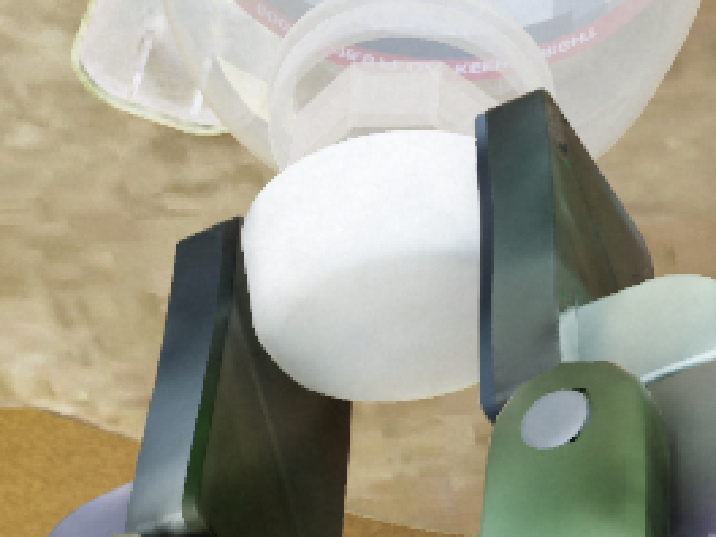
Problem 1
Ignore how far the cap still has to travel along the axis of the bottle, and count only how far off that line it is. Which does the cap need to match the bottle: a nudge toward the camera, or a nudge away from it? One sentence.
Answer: It needs a nudge away from the camera.

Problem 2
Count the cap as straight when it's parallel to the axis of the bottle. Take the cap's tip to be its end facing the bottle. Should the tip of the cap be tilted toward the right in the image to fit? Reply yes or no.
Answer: yes

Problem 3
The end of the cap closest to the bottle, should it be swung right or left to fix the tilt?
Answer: It should be swung right.

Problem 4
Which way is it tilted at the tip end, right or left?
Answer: left

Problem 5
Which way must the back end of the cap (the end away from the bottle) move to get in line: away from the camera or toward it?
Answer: Toward it

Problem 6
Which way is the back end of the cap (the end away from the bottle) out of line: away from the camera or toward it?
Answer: Away from the camera

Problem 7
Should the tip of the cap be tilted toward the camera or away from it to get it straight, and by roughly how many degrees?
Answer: Away from the camera, 13°
